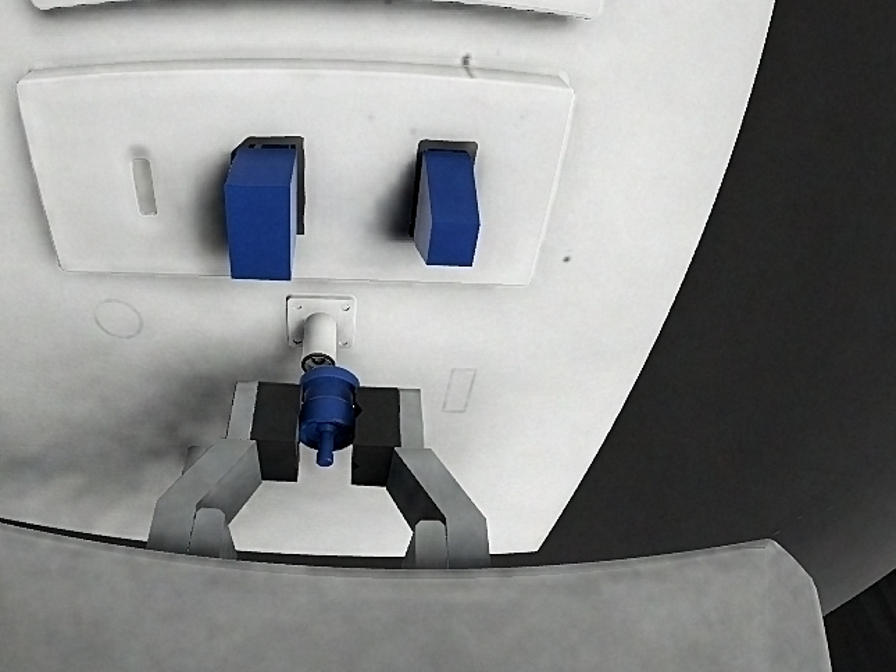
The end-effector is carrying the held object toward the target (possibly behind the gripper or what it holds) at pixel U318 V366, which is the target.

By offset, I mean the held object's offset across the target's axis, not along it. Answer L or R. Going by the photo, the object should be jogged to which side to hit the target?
L

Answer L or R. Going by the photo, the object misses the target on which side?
R

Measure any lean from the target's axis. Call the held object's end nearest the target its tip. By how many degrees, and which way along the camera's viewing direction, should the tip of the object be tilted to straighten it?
3° away from the camera
